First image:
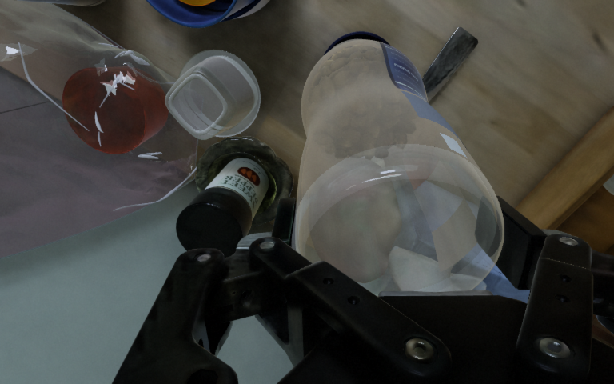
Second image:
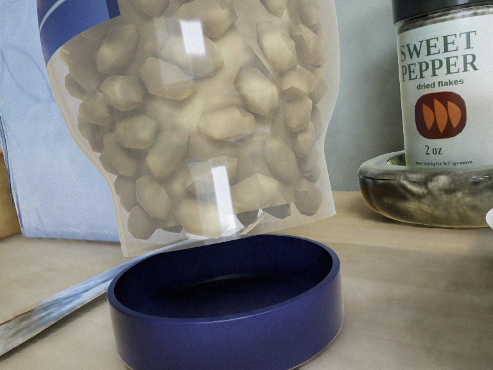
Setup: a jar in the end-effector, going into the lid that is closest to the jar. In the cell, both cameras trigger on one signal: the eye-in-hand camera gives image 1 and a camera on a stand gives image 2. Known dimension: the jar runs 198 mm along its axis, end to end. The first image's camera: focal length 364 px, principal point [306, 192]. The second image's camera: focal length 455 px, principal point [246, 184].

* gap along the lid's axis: 9 mm
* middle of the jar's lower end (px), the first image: [354, 78]
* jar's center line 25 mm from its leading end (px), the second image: [214, 151]
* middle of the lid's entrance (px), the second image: [224, 267]
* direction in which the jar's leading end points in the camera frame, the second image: [0.19, 0.98, -0.07]
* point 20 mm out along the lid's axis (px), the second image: [215, 200]
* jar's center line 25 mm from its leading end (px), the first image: [357, 90]
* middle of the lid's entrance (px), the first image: [358, 75]
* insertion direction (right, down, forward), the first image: [0.12, -0.40, 0.91]
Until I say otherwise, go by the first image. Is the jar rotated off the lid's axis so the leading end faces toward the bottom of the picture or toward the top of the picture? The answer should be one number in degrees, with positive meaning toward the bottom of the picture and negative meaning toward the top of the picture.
-13
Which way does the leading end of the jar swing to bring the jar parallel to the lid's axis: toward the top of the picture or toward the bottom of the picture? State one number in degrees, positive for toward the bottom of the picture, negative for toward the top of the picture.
13
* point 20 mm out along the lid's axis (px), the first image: [358, 77]
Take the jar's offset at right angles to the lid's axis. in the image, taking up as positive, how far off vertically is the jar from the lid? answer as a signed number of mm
-2 mm
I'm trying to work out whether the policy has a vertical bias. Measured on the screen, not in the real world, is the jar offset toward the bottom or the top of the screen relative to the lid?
Bottom
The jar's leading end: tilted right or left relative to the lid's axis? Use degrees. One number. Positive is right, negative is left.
-5
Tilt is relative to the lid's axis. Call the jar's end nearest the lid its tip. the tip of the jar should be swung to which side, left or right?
right
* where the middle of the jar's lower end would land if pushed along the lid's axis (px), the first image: [354, 77]
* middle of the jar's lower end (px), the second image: [230, 235]
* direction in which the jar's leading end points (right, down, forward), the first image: [0.02, -0.61, 0.79]
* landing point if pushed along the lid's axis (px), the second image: [234, 264]
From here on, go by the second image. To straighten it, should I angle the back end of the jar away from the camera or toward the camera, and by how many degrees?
Toward the camera, 14 degrees
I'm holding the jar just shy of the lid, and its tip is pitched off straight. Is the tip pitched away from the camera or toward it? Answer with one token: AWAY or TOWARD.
TOWARD
